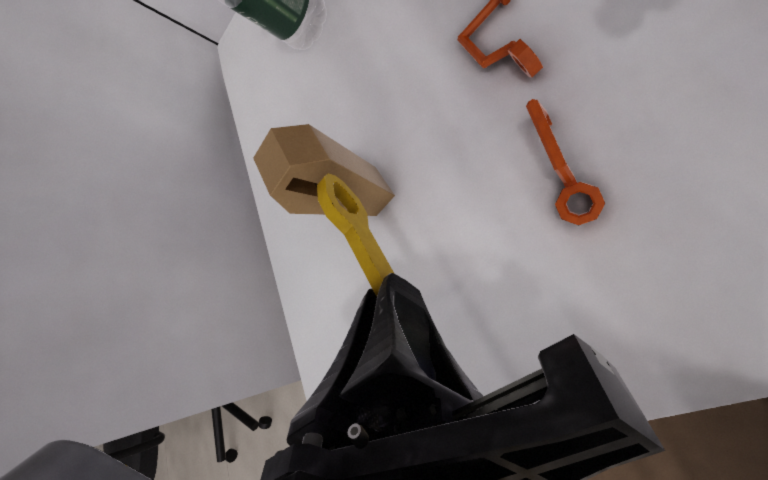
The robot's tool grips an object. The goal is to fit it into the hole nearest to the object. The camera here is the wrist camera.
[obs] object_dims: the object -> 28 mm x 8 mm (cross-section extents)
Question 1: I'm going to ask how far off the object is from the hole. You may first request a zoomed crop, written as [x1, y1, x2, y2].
[260, 90, 450, 280]
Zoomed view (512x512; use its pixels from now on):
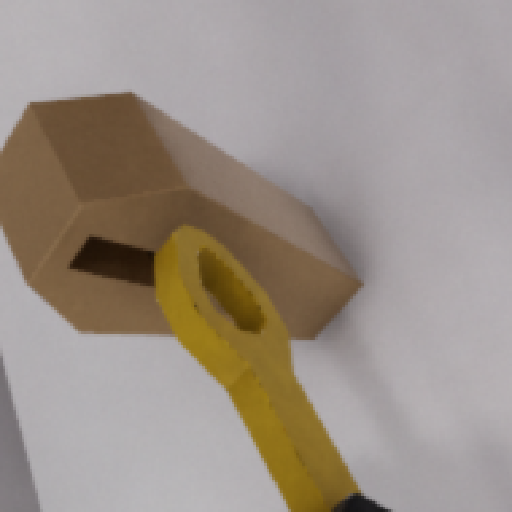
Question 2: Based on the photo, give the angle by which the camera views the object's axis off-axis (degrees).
53.2°
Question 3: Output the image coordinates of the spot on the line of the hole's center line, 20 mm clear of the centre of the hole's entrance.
(163, 324)
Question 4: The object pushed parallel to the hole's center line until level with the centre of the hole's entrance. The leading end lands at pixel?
(166, 209)
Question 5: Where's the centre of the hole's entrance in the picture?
(131, 264)
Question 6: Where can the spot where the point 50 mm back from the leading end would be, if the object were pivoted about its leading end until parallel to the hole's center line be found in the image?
(281, 408)
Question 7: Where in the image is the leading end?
(183, 239)
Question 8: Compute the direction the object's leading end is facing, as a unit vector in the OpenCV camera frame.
[-0.46, -0.80, 0.39]
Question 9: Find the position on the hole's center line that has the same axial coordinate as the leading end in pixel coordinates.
(147, 293)
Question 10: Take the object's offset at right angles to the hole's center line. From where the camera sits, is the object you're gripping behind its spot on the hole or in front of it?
In front
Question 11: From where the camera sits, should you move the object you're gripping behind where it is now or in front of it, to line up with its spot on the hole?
Behind
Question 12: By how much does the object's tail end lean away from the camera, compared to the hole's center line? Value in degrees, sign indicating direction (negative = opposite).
3.2
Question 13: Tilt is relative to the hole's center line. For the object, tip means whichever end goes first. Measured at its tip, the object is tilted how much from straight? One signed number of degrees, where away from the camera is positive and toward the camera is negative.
-3.2°
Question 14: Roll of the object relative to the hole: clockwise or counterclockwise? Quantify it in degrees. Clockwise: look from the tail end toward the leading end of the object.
Clockwise, 1.4°
